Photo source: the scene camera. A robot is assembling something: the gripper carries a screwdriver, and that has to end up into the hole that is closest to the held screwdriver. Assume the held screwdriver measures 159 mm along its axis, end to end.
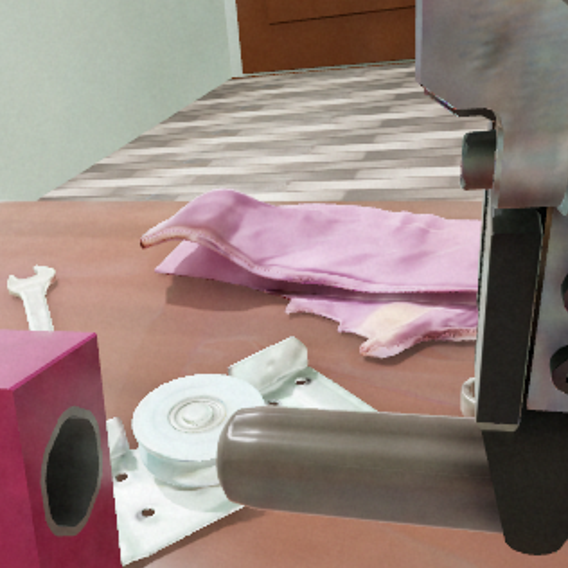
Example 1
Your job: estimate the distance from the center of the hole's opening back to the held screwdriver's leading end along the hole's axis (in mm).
25 mm
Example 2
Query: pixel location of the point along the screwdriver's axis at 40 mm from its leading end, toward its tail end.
(444, 473)
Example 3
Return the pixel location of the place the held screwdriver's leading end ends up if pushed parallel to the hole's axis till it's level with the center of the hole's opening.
(106, 444)
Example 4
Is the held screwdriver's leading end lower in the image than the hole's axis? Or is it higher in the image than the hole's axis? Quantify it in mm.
higher, 6 mm
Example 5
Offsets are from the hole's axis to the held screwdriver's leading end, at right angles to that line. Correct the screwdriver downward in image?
Yes
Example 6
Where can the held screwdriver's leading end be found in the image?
(223, 455)
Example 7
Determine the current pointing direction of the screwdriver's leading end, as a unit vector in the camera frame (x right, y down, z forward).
[-0.92, -0.04, 0.40]
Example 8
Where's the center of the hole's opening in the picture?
(74, 471)
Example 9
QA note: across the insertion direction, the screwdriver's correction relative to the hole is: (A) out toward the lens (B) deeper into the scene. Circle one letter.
A
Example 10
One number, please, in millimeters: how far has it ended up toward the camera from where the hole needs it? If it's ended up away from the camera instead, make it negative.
-14 mm
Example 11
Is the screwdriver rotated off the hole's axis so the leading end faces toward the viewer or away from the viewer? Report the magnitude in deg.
away, 1 degree
